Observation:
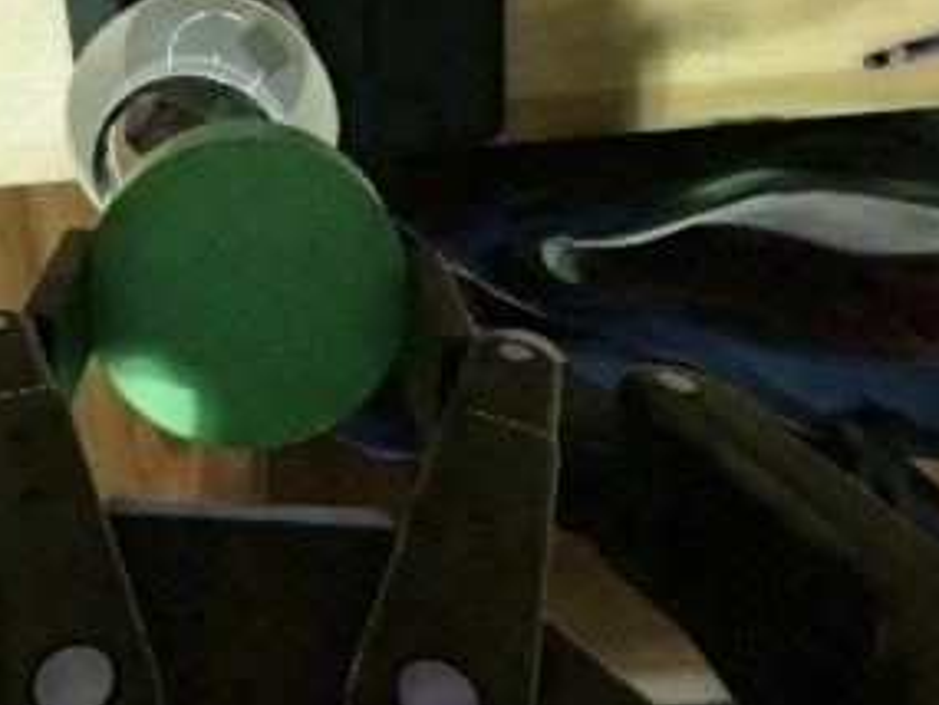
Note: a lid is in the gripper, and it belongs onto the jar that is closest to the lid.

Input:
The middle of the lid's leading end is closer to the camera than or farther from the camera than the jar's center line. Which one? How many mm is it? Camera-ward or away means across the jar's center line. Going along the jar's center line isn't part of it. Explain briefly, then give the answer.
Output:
Leading end at (244, 265), jar at (189, 170)
Gap along the axis ≈ 37.3 mm
Pushed straight on, it lands at (246, 200)
Its miss has a component of 23.0 px farther from the camera
Scale that way ≈ 3.8 px/mm
Offset = 23.0 / 3.8 = 6.1 mm
So: Farther, 6.1 mm

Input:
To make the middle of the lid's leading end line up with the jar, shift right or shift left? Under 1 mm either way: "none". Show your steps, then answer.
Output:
Leading end at (244, 265), jar at (189, 170)
Gap along the axis ≈ 37.3 mm
Pushed straight on, it lands at (246, 200)
Its miss has a component of 60.3 px right
Scale that way ≈ 4.02 px/mm
Offset = 60.3 / 4.02 = 15.0 mm
So: Left

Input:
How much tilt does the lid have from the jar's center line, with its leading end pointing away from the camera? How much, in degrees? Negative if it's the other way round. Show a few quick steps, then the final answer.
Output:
Leading end at (244, 265)
10 mm back along its center line: (245, 283)
If it were straight, that would be at (244, 287)
The difference has a component of 4.5 px closer to the camera
At about 4.81 px/mm, that's 4.5 / 4.81 = 0.9 mm
Its tail end leans asin(0.9 / 10) = 5° that way, so its leading end points farther from the camera
So: 5

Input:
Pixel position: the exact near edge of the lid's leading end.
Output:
(265, 119)

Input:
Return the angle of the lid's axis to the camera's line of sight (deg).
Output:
20 deg

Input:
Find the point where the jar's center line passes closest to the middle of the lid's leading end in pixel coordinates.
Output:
(174, 227)

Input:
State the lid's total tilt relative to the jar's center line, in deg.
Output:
5 deg
